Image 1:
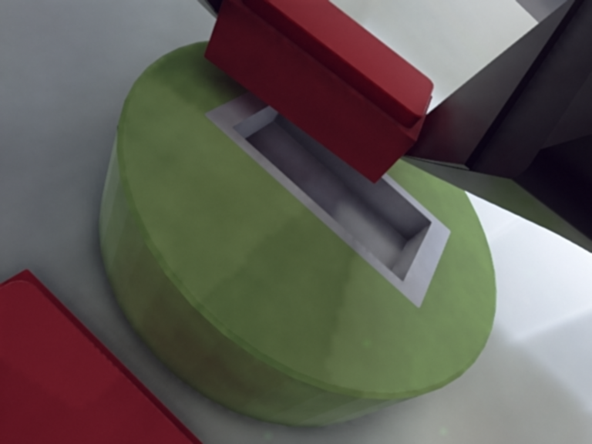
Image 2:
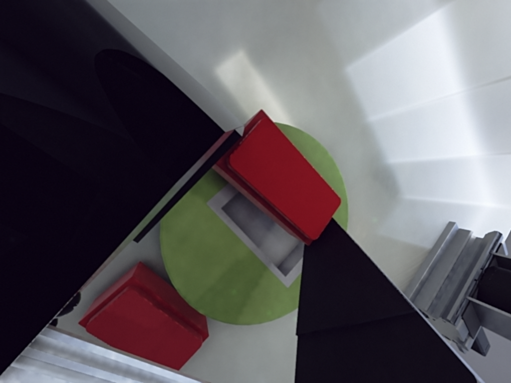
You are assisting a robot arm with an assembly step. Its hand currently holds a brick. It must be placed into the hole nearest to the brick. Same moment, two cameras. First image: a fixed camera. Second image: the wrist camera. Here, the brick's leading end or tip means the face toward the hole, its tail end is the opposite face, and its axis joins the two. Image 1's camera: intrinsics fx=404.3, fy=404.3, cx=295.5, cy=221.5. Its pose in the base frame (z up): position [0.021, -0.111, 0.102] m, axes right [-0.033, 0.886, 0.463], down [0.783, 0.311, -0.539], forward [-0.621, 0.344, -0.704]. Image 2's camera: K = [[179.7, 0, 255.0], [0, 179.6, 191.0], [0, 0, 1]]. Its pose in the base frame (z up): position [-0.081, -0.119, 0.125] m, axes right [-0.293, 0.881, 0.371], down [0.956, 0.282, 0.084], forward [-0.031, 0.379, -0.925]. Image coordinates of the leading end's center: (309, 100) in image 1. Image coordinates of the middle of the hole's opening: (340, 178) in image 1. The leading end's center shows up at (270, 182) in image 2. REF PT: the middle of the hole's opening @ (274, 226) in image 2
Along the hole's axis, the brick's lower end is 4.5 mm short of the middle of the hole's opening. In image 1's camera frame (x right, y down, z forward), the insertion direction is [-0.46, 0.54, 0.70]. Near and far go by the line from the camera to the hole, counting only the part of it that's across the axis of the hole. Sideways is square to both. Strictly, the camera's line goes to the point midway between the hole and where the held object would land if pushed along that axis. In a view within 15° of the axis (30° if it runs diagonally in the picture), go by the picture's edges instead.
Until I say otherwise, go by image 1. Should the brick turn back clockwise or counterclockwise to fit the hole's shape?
clockwise
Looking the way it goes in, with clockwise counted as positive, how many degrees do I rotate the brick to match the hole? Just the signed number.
+8
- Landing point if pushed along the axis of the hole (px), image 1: (302, 110)
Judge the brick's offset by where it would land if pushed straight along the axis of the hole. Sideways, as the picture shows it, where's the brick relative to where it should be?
Too far left
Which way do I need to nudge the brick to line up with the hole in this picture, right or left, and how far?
Right, 23 mm
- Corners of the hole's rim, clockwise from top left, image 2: (220, 208), (261, 170), (316, 241), (285, 277)
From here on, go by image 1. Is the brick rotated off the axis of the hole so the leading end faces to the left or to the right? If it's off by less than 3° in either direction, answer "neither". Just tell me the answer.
neither
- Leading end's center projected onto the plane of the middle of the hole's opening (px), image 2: (266, 181)
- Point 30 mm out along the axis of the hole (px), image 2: (304, 243)
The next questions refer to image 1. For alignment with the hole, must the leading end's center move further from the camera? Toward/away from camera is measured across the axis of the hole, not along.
No
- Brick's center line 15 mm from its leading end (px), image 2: (283, 183)
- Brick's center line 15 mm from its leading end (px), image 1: (332, 63)
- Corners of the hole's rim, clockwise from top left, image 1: (231, 127), (289, 94), (432, 222), (403, 281)
